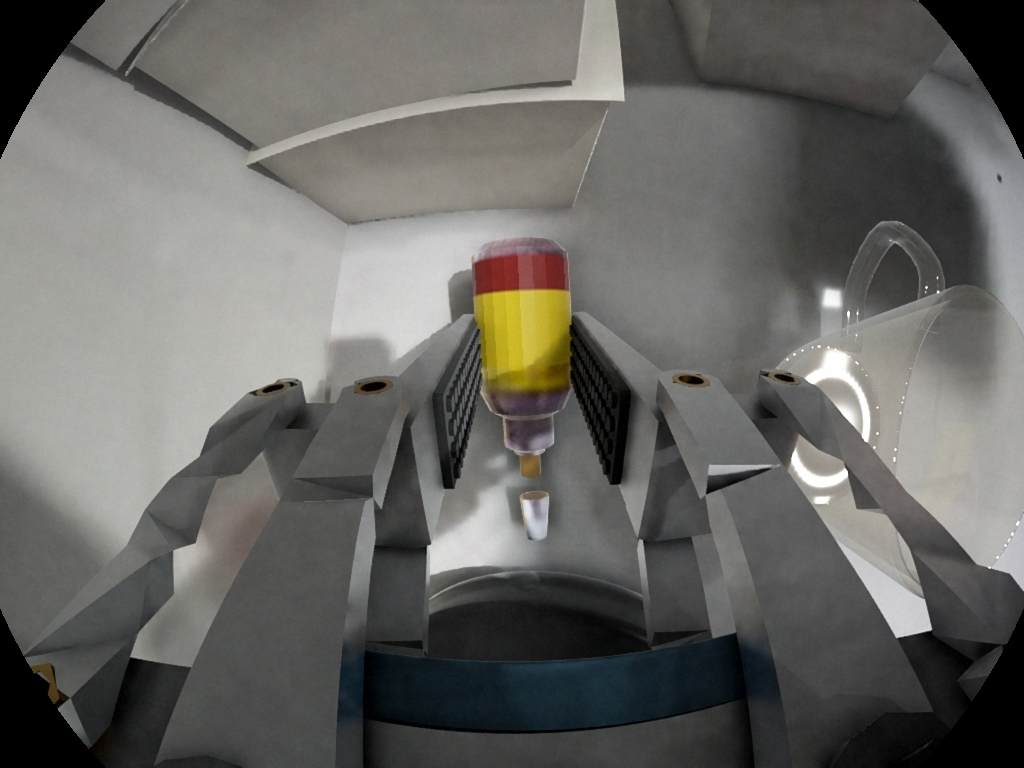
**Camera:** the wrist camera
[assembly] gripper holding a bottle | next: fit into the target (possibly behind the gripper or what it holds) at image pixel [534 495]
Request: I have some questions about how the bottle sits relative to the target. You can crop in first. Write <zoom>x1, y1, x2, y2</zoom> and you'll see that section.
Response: <zoom>470, 390, 630, 550</zoom>
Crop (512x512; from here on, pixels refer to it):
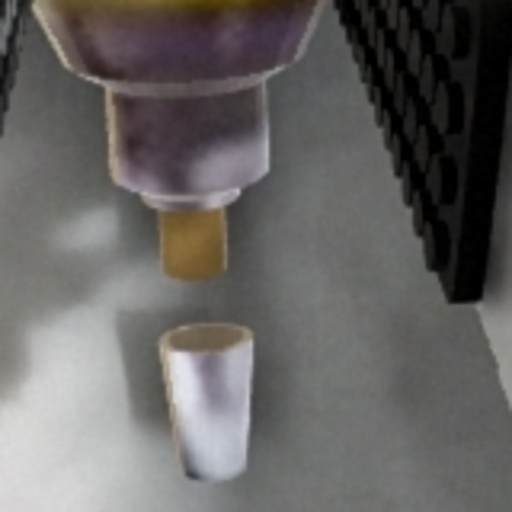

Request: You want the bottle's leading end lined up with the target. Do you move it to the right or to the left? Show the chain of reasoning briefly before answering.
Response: Leading end at [194, 268], target at [206, 338]
Gap along the axis ≈ 7.6 mm
Pushed straight in, it lands at [197, 331]
Its miss has a component of 7.9 px to the left
Scale that way ≈ 8.79 px/mm
Offset = 7.9 / 8.79 = 0.9 mm
So: right

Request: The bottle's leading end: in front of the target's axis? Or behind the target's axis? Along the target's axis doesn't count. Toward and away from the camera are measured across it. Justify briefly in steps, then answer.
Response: Leading end at [194, 268], target at [206, 338]
Gap along the axis ≈ 7.6 mm
Pushed straight in, it lands at [197, 331]
Its miss has a component of 7.2 px away from the viewer
Scale that way ≈ 2.76 px/mm
Offset = 7.2 / 2.76 = 2.6 mm
So: behind

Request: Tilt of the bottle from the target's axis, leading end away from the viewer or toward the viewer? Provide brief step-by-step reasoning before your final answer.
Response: If it were straight, the bottle would be seen about 75° from end-on
It's seen about 68° from end-on
Its back end leans 75 - 68 = 7° toward the viewer, so its leading end points away from the viewer
So: away
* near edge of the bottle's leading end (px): [194, 280]
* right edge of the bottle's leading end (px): [227, 266]
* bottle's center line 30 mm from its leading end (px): [182, 8]
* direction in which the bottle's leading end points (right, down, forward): [0.05, 0.99, 0.15]
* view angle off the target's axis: 71°
